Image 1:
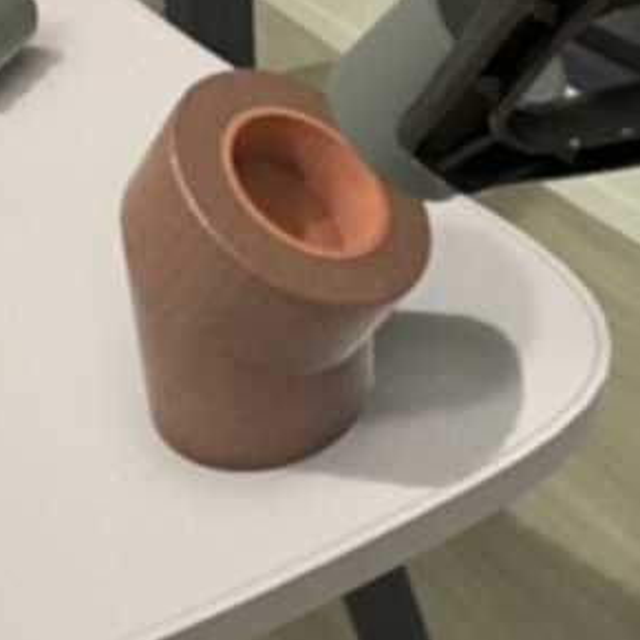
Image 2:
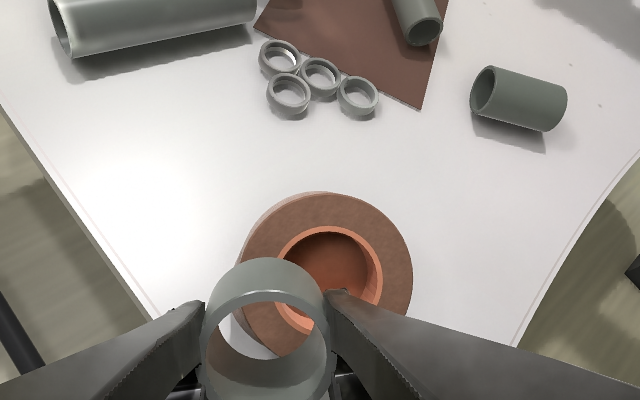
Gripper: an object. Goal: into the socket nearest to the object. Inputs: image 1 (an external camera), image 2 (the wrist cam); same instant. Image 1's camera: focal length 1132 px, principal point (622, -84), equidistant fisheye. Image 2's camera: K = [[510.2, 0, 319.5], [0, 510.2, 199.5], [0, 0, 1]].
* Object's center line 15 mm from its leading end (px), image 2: (266, 342)
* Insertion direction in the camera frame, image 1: [-0.61, 0.72, 0.32]
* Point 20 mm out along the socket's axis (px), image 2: (339, 298)
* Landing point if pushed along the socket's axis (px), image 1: (294, 255)
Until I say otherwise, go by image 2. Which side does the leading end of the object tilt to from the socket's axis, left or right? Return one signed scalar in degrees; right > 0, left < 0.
1
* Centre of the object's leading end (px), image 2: (266, 313)
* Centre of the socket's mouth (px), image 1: (307, 179)
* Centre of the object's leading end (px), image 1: (398, 127)
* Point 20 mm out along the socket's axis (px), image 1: (365, 104)
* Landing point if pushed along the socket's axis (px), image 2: (263, 283)
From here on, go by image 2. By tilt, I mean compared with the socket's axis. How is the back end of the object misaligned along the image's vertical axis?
Tilted down
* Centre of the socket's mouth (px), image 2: (327, 282)
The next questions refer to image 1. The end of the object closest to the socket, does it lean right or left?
It leans left.
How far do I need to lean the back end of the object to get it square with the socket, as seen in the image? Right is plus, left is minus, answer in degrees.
-7°
